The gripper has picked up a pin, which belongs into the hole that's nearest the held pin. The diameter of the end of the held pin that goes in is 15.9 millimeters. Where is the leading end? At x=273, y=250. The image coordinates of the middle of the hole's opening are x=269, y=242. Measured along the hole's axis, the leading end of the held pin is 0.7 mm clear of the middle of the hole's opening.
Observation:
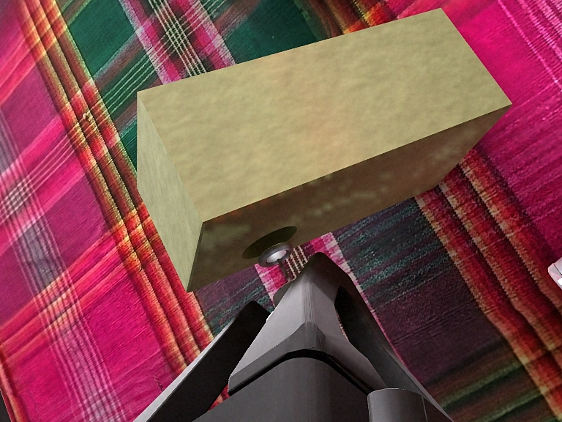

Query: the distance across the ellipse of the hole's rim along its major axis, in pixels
62 px
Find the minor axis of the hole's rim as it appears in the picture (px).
16 px
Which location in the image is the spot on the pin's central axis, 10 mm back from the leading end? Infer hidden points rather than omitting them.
x=287, y=276
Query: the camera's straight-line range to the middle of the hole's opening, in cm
18.2 cm
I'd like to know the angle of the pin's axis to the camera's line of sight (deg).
70°
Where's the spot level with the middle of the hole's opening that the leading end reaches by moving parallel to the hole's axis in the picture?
x=272, y=248
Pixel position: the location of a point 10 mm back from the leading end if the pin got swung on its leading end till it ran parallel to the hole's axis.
x=287, y=277
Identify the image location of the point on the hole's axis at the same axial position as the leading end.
x=270, y=244
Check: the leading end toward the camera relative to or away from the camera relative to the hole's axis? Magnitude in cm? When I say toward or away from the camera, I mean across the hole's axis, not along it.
Away, 0.81 cm
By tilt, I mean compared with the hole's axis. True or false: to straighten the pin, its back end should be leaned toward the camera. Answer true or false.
false
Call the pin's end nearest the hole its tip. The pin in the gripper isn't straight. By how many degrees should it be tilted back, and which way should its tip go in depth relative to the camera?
6°, tip toward the camera
